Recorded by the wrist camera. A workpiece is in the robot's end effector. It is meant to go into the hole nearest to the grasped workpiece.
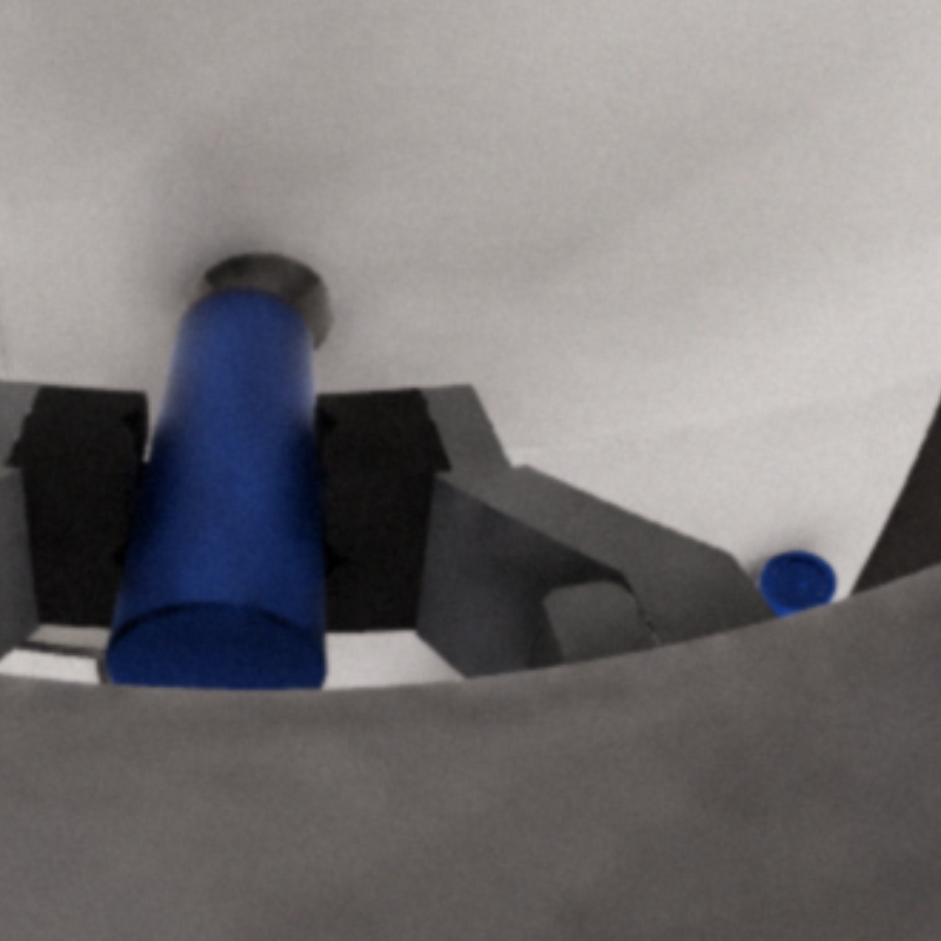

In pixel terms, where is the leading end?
(243, 344)

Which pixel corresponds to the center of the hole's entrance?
(260, 314)

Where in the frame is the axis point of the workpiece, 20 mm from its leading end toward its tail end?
(236, 444)

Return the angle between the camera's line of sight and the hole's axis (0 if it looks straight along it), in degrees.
34

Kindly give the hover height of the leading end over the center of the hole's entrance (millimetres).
1.6

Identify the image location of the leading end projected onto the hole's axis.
(260, 321)

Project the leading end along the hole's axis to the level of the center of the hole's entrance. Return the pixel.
(243, 336)

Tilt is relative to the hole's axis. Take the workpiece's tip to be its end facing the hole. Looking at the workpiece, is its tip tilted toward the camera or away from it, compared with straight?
away

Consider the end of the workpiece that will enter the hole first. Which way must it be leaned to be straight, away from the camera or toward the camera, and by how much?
Toward the camera, 5°

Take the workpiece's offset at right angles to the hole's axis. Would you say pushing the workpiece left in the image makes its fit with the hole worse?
Yes

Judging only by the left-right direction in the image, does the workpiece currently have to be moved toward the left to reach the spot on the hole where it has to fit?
No

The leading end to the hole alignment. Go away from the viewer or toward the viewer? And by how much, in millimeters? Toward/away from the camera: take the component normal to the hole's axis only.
3.4 mm toward

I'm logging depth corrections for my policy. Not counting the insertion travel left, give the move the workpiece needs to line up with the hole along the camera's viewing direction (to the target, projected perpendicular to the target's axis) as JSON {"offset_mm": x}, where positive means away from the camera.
{"offset_mm": -3.4}

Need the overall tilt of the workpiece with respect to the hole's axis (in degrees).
5
